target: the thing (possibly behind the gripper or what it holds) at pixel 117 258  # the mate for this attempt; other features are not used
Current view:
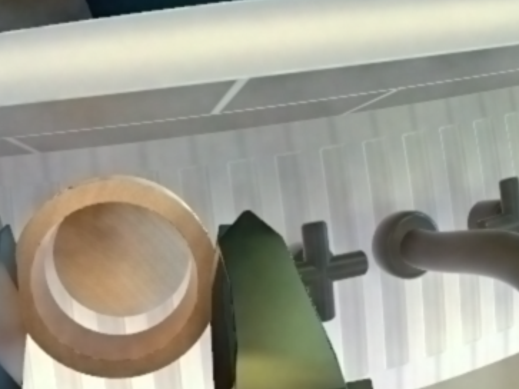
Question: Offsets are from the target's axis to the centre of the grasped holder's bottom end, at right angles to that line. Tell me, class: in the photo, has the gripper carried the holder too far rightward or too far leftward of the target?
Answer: It has carried it too far rightward.

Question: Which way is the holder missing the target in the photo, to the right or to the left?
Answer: It's missing it to the right.

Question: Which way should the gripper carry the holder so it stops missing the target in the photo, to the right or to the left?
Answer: It should carry it to the left.

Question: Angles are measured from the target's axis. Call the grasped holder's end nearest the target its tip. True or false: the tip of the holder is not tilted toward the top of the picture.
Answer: False

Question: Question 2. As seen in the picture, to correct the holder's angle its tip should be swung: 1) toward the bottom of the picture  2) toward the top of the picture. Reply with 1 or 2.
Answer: 1

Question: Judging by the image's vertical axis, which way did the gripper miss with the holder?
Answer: Up
